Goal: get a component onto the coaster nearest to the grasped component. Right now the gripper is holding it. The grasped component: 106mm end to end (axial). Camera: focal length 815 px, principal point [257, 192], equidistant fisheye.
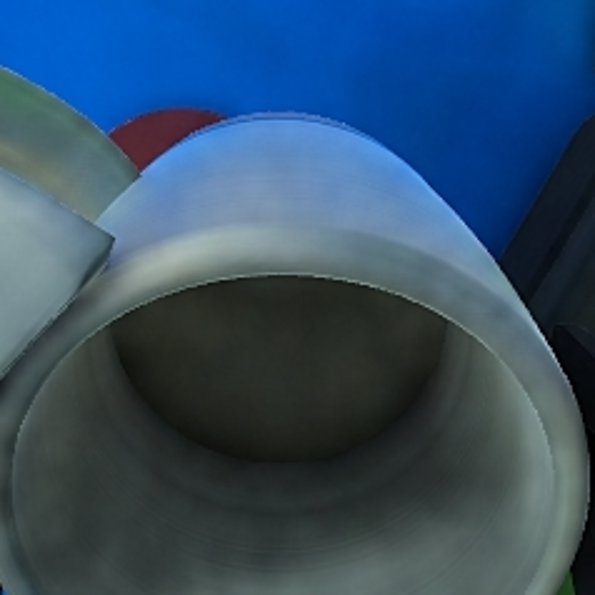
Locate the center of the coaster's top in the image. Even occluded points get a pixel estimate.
[181, 225]

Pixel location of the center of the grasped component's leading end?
[278, 286]

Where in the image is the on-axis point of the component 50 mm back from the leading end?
[284, 370]

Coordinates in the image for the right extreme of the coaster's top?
[298, 223]

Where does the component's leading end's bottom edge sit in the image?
[277, 441]

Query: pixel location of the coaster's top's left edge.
[64, 227]

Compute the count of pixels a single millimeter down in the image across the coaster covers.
2.6

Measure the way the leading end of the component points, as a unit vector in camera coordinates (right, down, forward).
[0.00, -0.18, 0.98]

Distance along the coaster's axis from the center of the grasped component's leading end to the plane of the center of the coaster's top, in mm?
Hard to tell when looking along the axis: about 103 to 134 mm. A side view would help.

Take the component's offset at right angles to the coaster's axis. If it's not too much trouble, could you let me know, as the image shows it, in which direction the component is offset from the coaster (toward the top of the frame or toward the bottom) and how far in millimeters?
Toward the top of the frame, 9.8 mm

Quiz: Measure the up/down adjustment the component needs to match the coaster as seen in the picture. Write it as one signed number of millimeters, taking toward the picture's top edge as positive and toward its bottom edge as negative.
-9.8 mm

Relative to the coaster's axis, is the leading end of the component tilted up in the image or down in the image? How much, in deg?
up, 1°

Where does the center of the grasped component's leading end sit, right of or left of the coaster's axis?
right

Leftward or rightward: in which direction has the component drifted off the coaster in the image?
Rightward

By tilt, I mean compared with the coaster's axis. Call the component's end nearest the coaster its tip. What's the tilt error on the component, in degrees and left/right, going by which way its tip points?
6° right

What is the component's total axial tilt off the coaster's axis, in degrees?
6°
